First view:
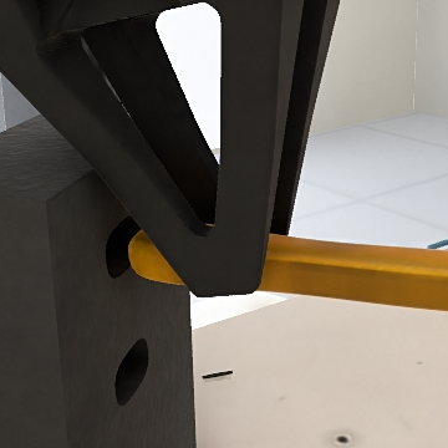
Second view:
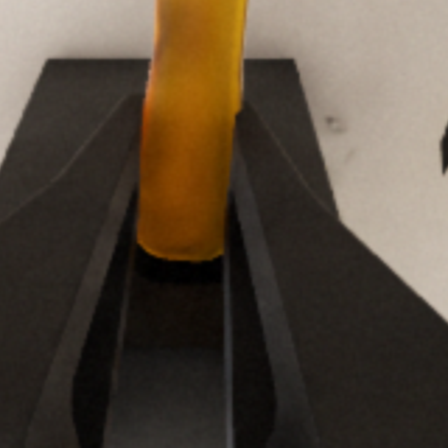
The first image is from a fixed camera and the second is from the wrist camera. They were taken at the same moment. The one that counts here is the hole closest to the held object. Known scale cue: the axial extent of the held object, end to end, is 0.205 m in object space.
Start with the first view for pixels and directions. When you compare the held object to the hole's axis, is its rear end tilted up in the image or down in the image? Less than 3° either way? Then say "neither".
neither
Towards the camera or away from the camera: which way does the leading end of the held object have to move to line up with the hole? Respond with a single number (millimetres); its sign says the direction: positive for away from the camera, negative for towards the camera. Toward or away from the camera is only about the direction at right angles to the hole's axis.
-0.5
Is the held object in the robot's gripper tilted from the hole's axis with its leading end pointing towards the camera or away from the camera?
Away
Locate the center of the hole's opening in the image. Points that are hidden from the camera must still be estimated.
(124, 245)
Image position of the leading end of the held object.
(136, 246)
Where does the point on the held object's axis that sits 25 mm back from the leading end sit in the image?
(242, 258)
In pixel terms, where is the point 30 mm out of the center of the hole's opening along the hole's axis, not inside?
(254, 257)
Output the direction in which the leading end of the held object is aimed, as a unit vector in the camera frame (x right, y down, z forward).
[-0.95, -0.07, 0.32]
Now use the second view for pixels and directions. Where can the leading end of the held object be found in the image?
(182, 250)
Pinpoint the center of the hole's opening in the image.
(185, 261)
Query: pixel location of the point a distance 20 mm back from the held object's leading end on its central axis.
(188, 162)
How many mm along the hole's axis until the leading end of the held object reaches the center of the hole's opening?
2.7 mm
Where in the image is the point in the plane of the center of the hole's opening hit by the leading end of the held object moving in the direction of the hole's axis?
(182, 261)
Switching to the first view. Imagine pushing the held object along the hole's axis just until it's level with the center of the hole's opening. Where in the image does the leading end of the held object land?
(125, 245)
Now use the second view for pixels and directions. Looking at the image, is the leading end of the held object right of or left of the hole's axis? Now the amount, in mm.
0.5 mm left
